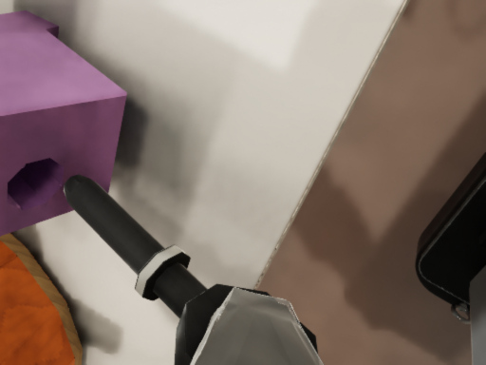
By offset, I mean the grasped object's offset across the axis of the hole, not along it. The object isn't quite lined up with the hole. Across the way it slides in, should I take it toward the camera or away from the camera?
toward

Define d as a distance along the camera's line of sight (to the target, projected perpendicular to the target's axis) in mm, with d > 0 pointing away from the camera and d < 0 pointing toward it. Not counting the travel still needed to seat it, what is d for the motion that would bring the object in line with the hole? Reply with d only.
-2.9

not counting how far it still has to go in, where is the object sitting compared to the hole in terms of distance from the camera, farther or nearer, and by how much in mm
farther, 2.9 mm

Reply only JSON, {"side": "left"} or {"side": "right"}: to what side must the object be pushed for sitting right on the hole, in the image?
{"side": "left"}
